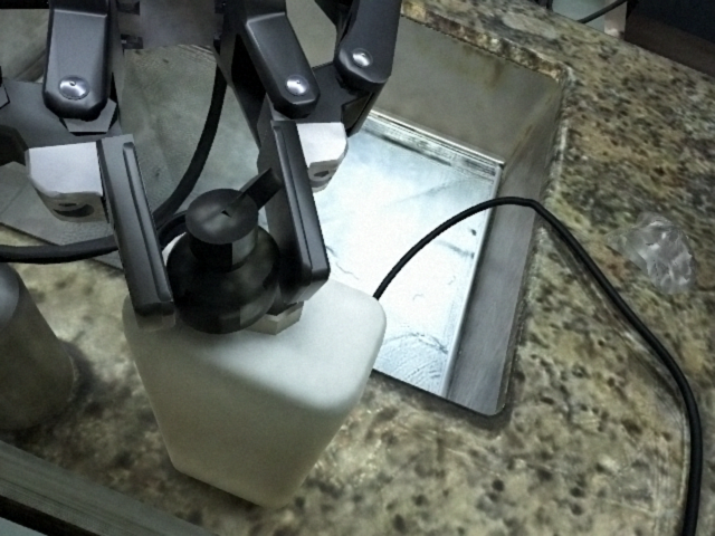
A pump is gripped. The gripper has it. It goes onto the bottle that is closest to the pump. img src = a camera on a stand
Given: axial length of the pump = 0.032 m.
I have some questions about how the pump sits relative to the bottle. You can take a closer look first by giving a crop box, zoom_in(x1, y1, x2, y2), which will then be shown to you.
zoom_in(40, 90, 340, 390)
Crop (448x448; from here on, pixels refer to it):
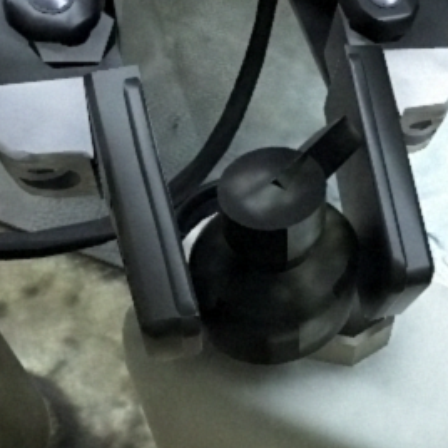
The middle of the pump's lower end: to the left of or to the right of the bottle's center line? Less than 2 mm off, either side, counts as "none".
Left
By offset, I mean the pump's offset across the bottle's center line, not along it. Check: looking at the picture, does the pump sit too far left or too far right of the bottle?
Too far left
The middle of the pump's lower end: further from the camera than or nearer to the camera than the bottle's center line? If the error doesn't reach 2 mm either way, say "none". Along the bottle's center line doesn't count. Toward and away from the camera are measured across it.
Nearer
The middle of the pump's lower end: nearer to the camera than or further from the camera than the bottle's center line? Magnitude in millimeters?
3 mm nearer
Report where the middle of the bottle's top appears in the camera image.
(342, 292)
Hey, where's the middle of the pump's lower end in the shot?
(277, 298)
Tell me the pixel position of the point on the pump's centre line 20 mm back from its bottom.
(275, 230)
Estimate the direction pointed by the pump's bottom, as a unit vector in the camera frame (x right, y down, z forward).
[-0.19, 0.50, 0.84]
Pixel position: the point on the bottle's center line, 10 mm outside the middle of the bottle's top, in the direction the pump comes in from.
(347, 261)
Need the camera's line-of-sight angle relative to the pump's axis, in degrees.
28.1
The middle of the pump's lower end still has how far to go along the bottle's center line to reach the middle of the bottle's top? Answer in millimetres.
1 mm
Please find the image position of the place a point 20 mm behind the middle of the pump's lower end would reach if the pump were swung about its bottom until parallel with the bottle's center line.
(277, 230)
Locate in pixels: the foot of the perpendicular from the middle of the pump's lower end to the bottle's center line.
(343, 288)
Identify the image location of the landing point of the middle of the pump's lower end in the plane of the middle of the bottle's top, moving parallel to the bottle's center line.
(277, 302)
